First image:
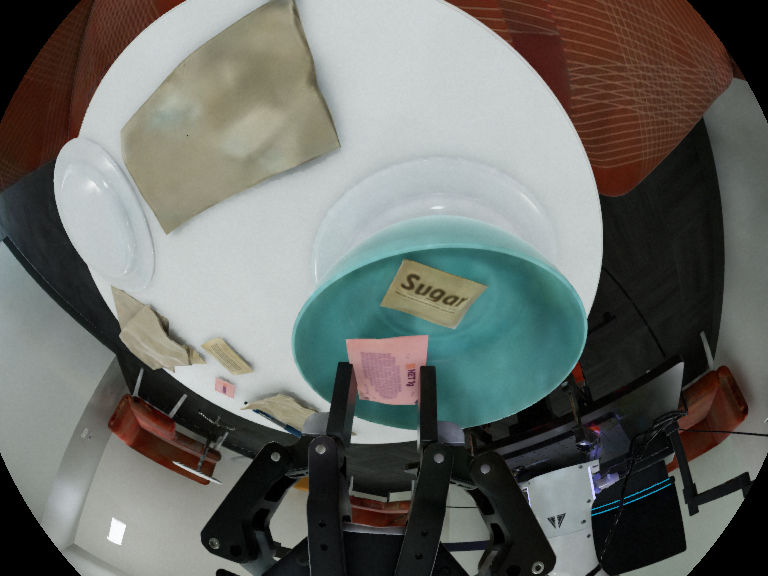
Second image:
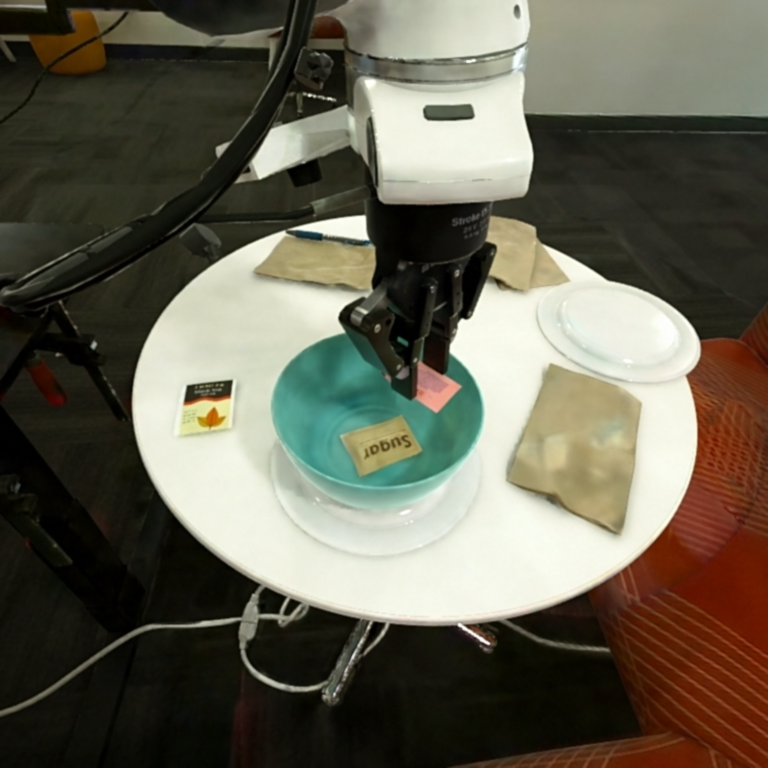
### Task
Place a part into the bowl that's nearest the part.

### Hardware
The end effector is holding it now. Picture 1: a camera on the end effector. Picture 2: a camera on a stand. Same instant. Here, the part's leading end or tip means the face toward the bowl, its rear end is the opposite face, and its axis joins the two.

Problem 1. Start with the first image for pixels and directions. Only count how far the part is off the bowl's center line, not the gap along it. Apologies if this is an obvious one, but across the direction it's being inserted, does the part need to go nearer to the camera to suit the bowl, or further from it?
further

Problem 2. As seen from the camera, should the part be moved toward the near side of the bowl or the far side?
far

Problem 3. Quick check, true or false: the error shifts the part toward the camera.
True

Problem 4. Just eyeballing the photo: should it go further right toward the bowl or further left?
It should go further right.
